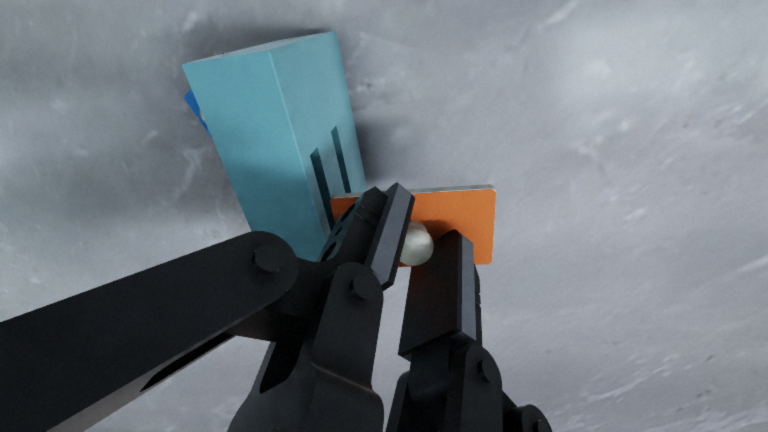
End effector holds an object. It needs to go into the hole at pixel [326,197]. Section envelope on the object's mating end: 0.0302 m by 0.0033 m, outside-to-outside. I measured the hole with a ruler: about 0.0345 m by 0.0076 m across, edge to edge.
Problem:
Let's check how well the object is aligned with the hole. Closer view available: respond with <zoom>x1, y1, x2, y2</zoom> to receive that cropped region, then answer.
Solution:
<zoom>220, 70, 540, 390</zoom>
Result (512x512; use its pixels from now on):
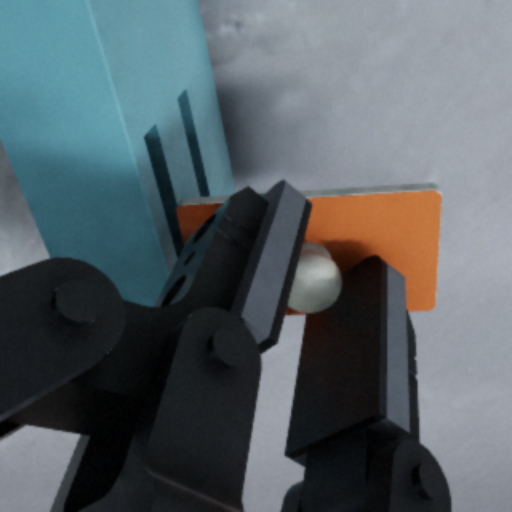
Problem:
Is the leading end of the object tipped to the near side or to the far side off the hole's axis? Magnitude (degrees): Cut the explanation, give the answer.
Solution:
Near side, 4°
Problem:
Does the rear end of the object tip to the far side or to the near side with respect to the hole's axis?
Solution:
Far side
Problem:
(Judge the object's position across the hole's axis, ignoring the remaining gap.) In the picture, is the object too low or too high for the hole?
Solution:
It's too low in the picture.
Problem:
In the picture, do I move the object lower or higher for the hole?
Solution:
Move it higher in the picture.
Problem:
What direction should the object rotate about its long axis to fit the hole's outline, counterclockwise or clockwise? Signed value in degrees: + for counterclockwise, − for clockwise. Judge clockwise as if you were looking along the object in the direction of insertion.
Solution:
0
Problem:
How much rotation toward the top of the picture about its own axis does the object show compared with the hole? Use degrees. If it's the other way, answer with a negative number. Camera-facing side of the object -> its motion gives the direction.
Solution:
0
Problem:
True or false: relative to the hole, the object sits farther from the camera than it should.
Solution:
True
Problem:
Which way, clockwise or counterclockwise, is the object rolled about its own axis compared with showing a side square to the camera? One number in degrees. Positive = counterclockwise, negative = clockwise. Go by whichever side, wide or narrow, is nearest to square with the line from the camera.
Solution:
34
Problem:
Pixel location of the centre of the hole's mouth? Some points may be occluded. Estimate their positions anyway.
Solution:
(169, 203)
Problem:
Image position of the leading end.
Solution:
(189, 261)
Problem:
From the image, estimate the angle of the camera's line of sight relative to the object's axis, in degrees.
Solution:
74°
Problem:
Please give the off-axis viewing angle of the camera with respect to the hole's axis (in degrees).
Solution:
69°
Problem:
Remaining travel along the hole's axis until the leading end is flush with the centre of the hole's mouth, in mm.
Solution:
3.1 mm
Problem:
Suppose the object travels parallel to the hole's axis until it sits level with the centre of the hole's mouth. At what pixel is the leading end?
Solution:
(176, 261)
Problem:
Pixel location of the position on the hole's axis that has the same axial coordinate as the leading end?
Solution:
(183, 203)
